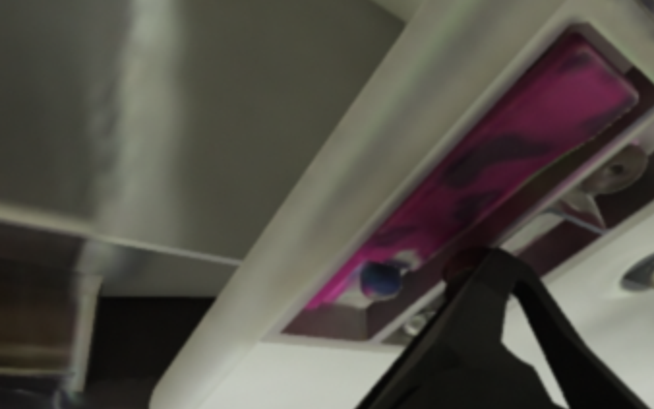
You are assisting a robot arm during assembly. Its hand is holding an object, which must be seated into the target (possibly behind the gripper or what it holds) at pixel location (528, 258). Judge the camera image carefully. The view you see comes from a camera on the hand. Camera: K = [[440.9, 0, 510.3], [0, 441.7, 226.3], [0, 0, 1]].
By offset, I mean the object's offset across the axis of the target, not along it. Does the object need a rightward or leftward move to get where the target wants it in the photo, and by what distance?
Rightward, 17.9 mm
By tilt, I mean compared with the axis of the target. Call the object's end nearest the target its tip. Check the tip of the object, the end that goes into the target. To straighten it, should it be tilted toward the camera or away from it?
Toward the camera
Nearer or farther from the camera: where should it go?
farther
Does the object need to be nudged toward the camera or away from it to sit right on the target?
Away from it
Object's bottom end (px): [474, 269]
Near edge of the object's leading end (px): [467, 247]
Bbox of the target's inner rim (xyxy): [454, 209, 603, 296]
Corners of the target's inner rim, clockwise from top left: [454, 282], [545, 209], [603, 235], [515, 296]
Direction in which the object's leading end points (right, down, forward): [-0.21, -0.66, 0.72]
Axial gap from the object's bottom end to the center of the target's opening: 4.0 mm
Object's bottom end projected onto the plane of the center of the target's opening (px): [472, 259]
